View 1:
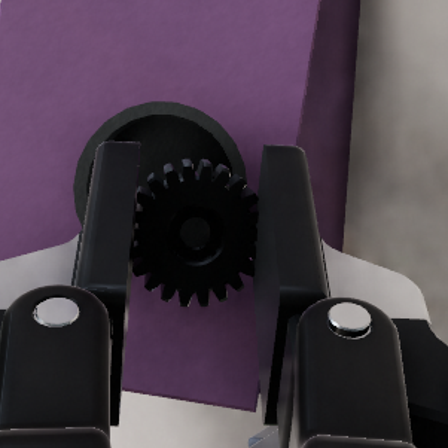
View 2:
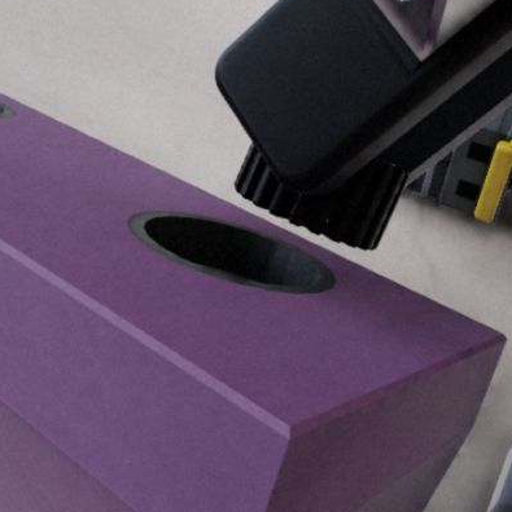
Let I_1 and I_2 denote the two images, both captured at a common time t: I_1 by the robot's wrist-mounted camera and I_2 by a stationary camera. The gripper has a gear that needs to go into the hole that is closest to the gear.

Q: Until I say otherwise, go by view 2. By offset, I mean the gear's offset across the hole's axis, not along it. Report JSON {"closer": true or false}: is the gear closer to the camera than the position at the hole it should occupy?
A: {"closer": false}
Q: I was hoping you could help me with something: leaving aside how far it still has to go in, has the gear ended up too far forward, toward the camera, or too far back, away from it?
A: back
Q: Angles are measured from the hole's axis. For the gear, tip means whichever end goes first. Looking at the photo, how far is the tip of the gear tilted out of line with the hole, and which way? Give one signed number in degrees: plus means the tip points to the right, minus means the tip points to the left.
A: -6°
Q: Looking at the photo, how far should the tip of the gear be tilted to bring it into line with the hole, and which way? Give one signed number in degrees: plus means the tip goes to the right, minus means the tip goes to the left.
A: 6°
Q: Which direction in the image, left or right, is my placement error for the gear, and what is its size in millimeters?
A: Right, 7.9 mm
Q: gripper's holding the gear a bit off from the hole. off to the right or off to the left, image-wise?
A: to the right
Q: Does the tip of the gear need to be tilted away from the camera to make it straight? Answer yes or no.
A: yes
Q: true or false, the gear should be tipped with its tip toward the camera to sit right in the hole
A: false
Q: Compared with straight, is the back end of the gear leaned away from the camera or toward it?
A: Away from the camera
